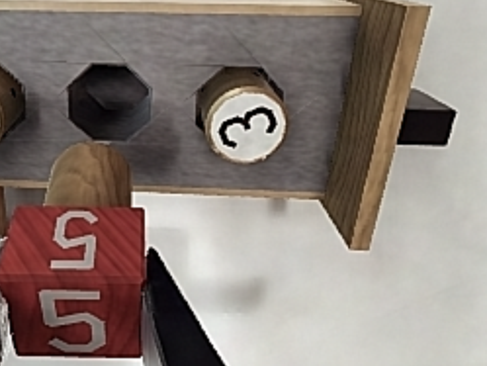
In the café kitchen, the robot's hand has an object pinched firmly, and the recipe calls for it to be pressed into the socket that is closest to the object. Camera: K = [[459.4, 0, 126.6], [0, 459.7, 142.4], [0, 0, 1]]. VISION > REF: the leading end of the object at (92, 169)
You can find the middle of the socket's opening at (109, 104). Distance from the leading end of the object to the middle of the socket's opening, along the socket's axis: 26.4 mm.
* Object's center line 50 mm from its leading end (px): (74, 318)
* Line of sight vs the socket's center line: 19 degrees
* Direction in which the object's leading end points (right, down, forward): [0.02, -0.60, 0.80]
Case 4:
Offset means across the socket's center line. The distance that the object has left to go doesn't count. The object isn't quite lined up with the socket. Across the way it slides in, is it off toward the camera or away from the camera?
away
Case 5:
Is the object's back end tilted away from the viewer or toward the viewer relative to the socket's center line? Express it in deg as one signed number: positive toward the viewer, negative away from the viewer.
-12
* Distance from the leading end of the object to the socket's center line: 1.21 cm
